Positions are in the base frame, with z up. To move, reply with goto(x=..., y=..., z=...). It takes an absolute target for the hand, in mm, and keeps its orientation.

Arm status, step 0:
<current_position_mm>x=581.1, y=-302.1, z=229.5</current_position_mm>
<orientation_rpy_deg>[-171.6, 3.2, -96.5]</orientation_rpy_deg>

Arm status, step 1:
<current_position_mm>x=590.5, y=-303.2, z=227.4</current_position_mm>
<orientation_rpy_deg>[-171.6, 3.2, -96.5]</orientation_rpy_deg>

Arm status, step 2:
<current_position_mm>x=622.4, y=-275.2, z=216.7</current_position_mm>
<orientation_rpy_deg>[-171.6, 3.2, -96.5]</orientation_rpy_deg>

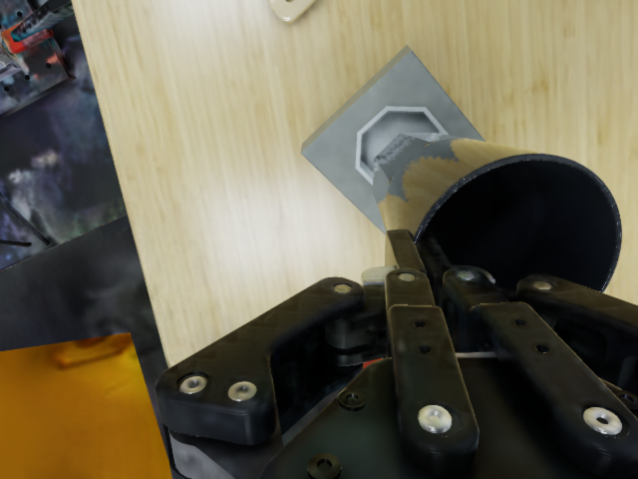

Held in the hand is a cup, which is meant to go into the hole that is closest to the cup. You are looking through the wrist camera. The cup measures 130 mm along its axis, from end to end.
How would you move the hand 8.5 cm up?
goto(x=622.4, y=-275.2, z=301.7)

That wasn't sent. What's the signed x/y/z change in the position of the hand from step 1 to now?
x=31.9, y=28.0, z=-10.7
